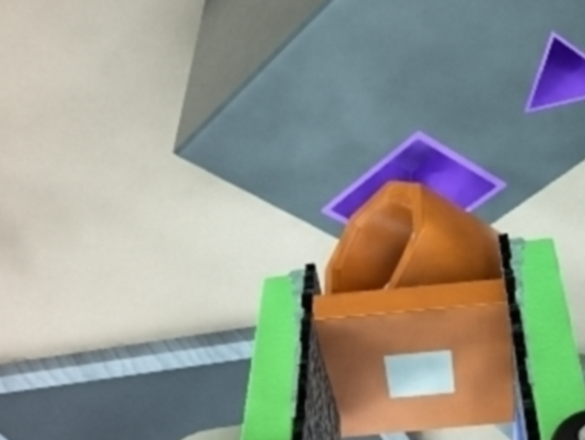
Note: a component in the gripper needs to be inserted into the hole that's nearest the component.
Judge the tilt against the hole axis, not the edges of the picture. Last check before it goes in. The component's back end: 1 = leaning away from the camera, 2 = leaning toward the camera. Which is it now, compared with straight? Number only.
2
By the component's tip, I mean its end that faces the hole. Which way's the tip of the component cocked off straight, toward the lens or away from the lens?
Away
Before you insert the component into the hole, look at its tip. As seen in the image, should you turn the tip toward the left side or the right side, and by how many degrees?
The right side, 4.3 degrees
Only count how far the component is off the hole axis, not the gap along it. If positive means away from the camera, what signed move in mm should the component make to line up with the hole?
+8.7 mm
